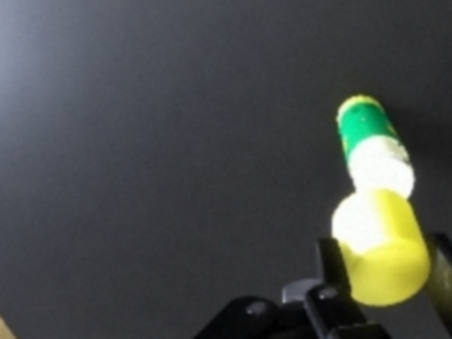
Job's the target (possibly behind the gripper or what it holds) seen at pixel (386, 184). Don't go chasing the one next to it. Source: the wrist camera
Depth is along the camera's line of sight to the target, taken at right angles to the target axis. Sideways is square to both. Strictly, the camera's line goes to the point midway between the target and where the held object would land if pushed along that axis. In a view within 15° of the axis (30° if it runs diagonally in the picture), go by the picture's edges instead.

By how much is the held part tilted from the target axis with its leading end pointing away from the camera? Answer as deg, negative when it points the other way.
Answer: -10
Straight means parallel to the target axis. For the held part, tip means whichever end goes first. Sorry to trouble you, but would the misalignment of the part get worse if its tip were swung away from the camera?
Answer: No
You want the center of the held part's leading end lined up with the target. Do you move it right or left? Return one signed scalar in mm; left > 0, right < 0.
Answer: -9.5
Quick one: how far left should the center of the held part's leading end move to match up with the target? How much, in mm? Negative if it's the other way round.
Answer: -9.5
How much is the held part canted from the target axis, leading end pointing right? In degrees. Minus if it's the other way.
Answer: 0
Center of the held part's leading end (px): (372, 222)
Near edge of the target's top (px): (378, 159)
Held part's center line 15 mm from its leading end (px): (379, 248)
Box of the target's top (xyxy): [357, 158, 413, 210]
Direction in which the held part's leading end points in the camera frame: [-0.03, -0.59, 0.81]
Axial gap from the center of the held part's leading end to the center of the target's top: 35.5 mm
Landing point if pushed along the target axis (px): (363, 185)
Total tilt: 10°
